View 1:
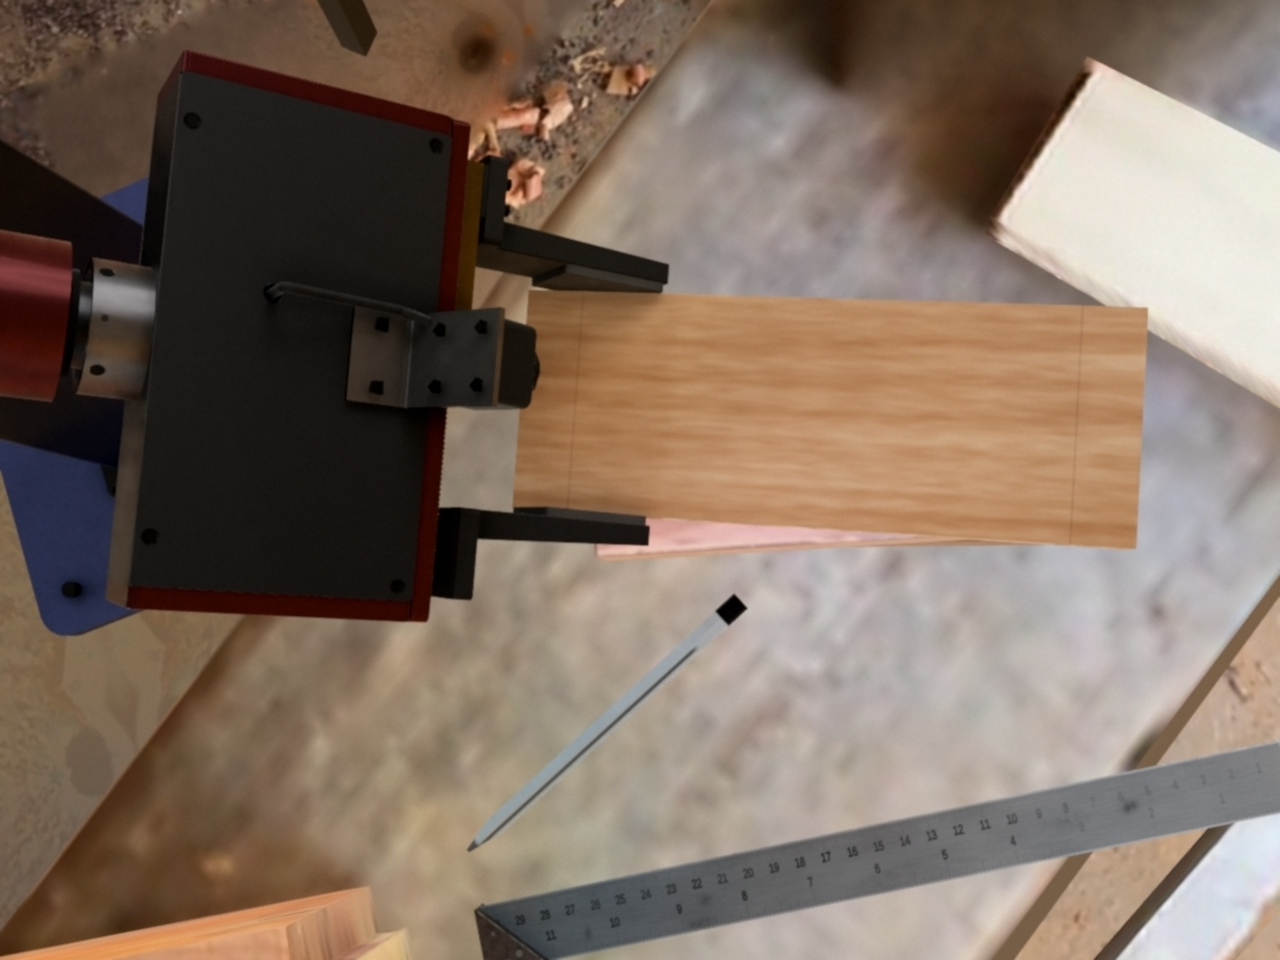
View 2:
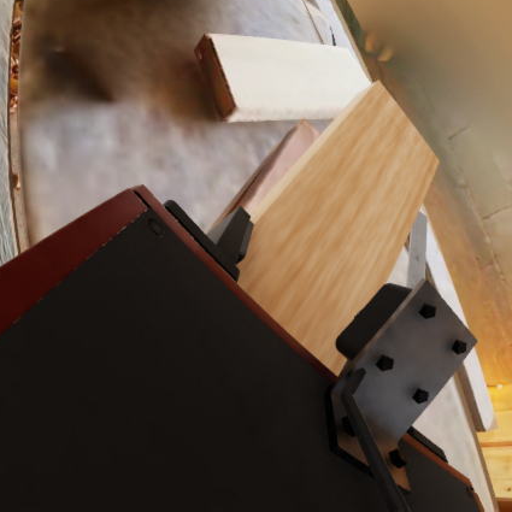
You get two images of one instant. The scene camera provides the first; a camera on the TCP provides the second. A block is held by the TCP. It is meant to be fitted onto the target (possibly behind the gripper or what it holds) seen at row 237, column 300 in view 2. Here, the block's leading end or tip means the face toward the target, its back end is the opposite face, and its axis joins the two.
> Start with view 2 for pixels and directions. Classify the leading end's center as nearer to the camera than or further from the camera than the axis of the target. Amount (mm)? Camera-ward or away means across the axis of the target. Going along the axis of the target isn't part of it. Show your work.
Leading end at x=329, y=222, target at x=300, y=237
Gap along the axis ≈ 29.1 mm
Pushed straight on, it lands at x=299, y=237
Its miss has a component of 1.3 px nearer to the camera
Scale that way ≈ 1.24 px/mm
Offset = 1.3 / 1.24 = 1.0 mm
=> nearer, 1.0 mm
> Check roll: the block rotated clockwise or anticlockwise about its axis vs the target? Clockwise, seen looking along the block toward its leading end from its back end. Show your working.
Across its leading end, its midline runs from x=286, y=172 to x=368, y=267
Matched to the target, that would run from x=282, y=177 to x=371, y=260
So it's rolled about 8° clockwise
=> clockwise
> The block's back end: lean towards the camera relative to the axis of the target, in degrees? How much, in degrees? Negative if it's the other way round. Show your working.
If it were straight, the block would be seen about 46° from end-on
It's seen about 45° from end-on
Its back end leans 46 - 45 = 1° nearer to the camera, so its leading end points further from the camera
=> +1
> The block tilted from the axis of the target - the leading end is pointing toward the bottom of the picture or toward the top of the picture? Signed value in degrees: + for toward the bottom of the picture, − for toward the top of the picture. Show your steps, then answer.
Leading end at x=329, y=222
20 mm back along its center line: x=354, y=212
If it were straight, that would be at x=353, y=209
The difference has a component of 2.9 px toward the bottom of the picture
At about 1.91 px/mm, that's 2.9 / 1.91 = 1.5 mm
Its back end leans asin(1.5 / 20) = 4° that way, so its leading end points toward the top of the picture
=> -4
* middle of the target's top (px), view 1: x=824, y=435
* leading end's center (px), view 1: x=820, y=419
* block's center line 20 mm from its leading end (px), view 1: x=816, y=412
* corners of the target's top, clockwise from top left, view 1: x=584, y=347, x=1061, y=307, x=1082, y=529, x=593, y=558
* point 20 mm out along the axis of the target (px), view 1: x=823, y=426
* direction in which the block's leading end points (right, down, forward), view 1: [0.20, 0.07, 0.98]
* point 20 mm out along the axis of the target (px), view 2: x=320, y=227
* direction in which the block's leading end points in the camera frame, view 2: [-0.60, 0.36, 0.72]
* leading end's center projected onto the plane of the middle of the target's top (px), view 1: x=821, y=433
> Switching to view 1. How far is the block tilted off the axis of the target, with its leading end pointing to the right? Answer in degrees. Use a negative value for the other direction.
+3
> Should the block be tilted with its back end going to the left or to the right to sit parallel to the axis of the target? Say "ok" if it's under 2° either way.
right
